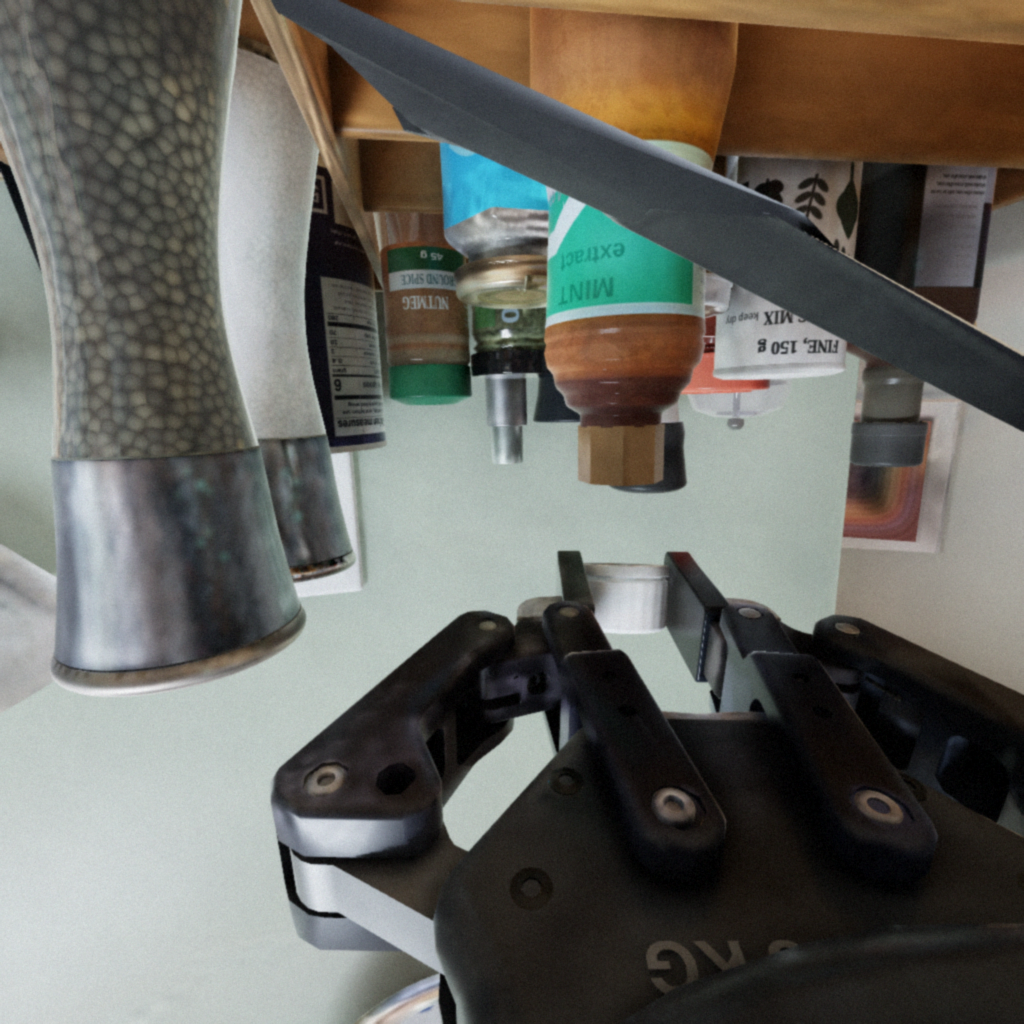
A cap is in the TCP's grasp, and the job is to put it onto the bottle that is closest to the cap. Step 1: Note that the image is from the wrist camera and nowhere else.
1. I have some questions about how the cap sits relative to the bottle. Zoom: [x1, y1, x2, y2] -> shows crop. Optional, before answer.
[530, 420, 790, 680]
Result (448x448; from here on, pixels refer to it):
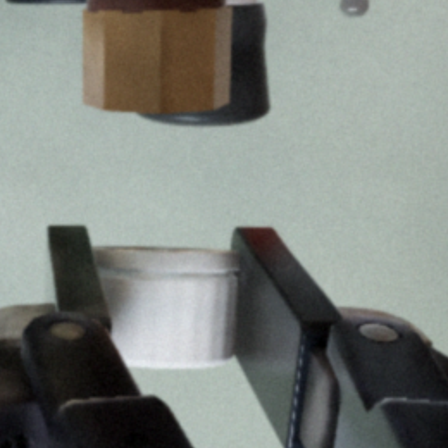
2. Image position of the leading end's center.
(154, 248)
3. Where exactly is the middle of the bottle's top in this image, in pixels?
(155, 103)
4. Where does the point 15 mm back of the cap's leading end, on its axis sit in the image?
(153, 332)
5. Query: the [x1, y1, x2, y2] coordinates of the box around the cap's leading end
[70, 245, 241, 251]
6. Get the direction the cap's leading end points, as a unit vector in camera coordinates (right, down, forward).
[0.02, -1.00, 0.07]
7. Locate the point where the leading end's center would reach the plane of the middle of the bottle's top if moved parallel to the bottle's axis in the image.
(156, 101)
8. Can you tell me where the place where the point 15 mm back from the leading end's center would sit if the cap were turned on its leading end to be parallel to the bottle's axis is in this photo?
(153, 327)
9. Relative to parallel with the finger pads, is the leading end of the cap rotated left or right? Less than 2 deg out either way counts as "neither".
neither
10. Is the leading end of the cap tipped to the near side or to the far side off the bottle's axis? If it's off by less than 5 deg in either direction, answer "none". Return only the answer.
far side
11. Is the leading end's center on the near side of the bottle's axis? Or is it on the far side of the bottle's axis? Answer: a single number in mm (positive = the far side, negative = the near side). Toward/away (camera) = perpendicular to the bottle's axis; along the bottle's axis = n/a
2
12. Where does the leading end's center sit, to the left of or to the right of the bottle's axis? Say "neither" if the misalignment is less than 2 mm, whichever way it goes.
neither
